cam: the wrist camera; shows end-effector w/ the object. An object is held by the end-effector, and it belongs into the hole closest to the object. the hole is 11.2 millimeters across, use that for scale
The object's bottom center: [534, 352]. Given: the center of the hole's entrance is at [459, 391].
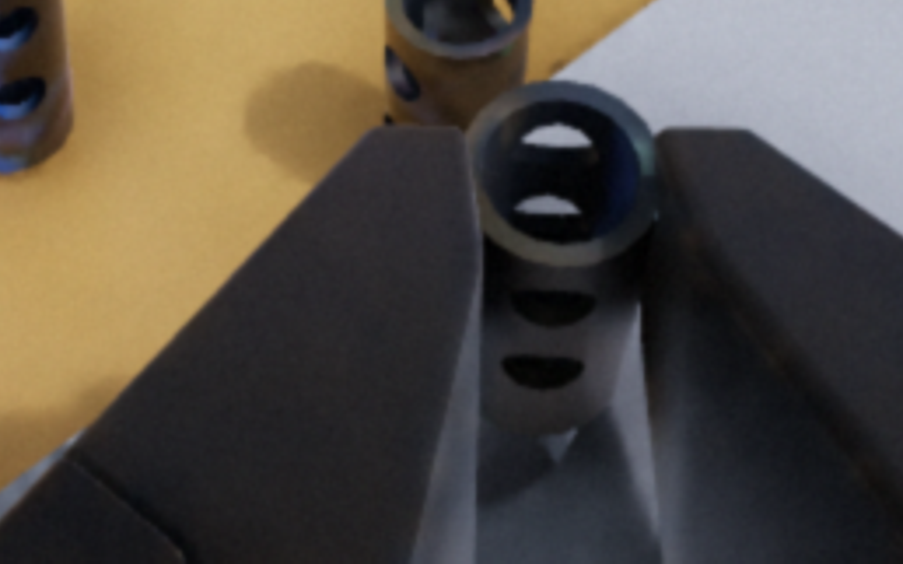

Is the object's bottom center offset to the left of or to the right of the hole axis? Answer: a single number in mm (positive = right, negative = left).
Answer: 3.3
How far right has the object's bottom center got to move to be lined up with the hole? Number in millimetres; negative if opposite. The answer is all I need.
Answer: -3.3
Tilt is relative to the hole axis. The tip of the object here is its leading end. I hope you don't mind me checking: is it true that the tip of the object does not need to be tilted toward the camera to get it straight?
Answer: No
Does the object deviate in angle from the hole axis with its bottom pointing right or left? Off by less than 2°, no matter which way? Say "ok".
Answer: ok
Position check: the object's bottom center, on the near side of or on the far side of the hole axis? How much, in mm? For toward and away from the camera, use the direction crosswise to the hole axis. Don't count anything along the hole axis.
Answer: far side, 1.7 mm
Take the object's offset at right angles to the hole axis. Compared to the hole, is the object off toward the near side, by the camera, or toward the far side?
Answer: Toward the far side, 1.7 mm.
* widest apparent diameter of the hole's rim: 243 px
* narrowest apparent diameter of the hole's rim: 217 px
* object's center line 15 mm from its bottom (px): [556, 204]
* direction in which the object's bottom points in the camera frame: [-0.01, 0.61, 0.80]
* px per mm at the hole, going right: 21.6
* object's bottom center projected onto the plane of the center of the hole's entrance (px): [533, 364]
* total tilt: 7.6°
